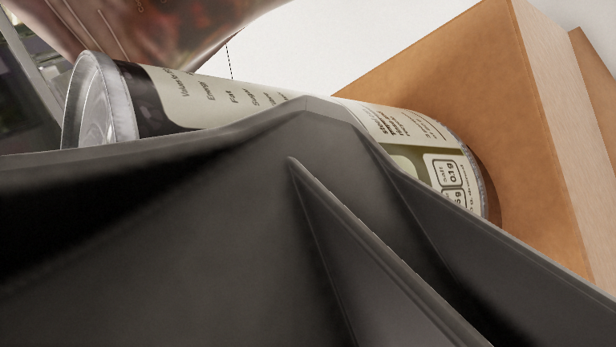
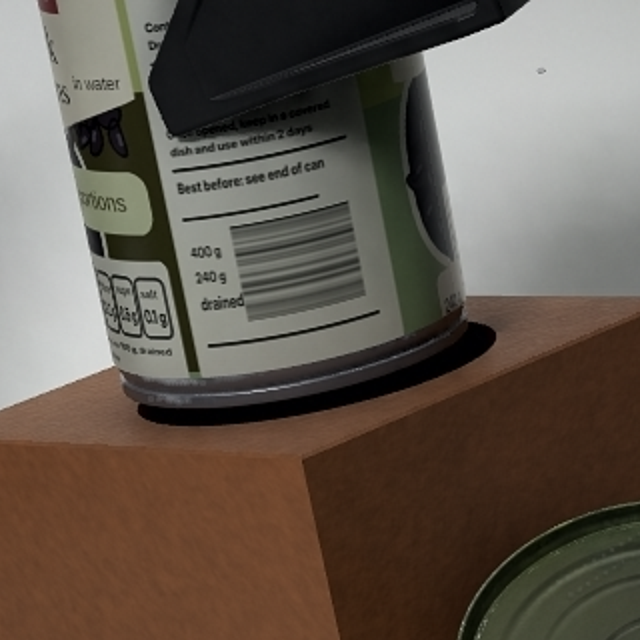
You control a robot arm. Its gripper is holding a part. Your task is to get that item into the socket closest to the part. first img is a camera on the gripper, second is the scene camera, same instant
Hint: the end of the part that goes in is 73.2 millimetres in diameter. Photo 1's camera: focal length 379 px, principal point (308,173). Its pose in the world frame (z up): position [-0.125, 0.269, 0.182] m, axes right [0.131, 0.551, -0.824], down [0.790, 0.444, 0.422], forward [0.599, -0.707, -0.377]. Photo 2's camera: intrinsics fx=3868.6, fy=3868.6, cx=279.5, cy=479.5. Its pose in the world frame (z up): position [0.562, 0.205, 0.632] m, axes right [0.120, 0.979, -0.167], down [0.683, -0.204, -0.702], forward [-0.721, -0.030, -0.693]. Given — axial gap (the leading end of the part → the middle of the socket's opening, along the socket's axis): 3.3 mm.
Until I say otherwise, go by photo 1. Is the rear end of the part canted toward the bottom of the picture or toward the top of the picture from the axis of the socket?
down
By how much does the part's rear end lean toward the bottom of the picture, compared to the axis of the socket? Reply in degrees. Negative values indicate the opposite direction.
2.1
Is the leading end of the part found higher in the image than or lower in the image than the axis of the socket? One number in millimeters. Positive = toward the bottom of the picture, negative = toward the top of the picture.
-5.4
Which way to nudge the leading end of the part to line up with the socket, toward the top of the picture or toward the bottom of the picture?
down
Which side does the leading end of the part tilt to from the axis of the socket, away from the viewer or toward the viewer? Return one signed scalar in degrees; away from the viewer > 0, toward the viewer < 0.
-0.3
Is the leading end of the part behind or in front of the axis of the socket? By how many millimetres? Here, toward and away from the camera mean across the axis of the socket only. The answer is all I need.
0.7 mm behind
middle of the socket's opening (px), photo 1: (404,219)
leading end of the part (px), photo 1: (396,205)
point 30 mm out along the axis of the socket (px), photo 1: (350,222)
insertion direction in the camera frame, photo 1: [0.78, 0.04, 0.63]
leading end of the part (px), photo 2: (295,354)
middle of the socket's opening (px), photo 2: (316,371)
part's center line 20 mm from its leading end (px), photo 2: (276,260)
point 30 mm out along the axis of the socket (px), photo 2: (286,228)
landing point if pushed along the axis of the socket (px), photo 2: (298,370)
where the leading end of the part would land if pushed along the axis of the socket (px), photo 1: (402,205)
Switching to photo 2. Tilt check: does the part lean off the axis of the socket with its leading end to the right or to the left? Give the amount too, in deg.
0.9 deg left
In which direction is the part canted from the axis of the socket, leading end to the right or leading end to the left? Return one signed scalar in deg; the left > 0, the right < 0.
0.9
